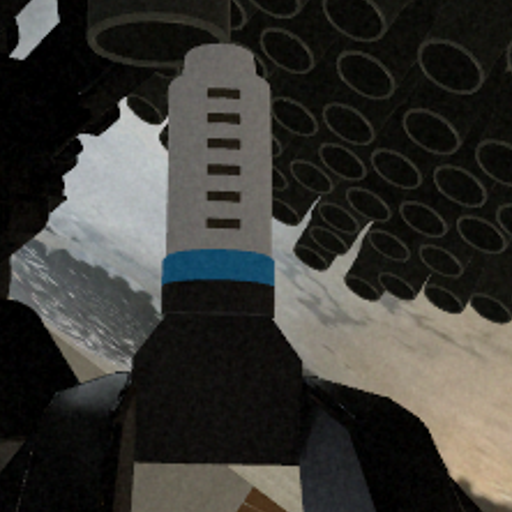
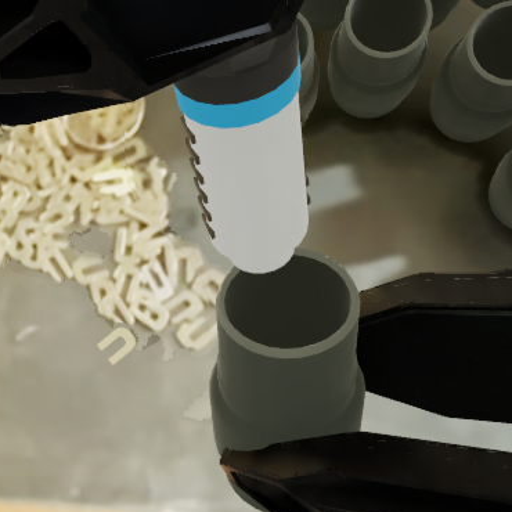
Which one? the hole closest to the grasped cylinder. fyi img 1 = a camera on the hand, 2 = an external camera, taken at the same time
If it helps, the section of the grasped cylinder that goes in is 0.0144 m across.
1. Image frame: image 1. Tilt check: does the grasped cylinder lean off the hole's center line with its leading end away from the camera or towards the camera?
Away
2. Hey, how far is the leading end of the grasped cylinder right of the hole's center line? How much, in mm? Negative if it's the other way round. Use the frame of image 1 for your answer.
+9.1
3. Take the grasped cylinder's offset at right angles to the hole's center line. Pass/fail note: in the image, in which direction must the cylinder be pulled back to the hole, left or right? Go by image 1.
Left
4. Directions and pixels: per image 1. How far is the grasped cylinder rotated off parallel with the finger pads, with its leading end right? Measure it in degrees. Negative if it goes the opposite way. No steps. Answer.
0
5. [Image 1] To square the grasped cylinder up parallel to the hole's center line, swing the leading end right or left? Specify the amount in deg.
Right, 1 degree
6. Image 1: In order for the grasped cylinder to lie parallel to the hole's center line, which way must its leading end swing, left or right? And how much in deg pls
Right, 1 degree
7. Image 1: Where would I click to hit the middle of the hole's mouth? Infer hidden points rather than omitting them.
(157, 45)
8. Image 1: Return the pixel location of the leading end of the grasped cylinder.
(219, 57)
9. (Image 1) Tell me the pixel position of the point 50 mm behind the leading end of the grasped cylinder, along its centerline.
(216, 404)
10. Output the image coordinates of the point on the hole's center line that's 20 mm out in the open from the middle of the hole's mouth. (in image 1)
(153, 175)
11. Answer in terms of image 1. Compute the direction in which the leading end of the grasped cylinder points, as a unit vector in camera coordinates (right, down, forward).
[0.02, -1.00, 0.01]
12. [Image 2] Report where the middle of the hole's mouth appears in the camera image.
(286, 297)
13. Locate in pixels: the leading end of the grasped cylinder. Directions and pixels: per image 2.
(261, 248)
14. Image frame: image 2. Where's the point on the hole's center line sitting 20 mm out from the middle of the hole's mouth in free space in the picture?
(285, 199)
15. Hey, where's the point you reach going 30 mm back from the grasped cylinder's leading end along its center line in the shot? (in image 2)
(238, 89)
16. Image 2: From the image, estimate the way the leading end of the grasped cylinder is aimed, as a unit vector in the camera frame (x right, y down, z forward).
[0.24, 0.59, 0.77]
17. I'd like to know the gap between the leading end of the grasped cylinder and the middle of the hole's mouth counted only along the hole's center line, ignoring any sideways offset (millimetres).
1.8 mm
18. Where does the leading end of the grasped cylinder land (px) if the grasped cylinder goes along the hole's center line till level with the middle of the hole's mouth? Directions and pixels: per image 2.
(261, 256)
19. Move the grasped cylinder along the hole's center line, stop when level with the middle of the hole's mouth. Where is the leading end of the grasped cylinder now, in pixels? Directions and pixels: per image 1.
(219, 46)
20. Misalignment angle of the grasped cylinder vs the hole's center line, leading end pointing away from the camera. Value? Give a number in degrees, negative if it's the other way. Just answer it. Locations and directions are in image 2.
+1
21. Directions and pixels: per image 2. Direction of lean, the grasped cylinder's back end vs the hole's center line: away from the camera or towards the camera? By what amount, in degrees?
Towards, 1 degree
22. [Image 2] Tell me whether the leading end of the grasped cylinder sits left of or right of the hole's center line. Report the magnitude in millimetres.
Left, 3.5 mm
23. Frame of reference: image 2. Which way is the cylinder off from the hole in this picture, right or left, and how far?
Left, 3.5 mm
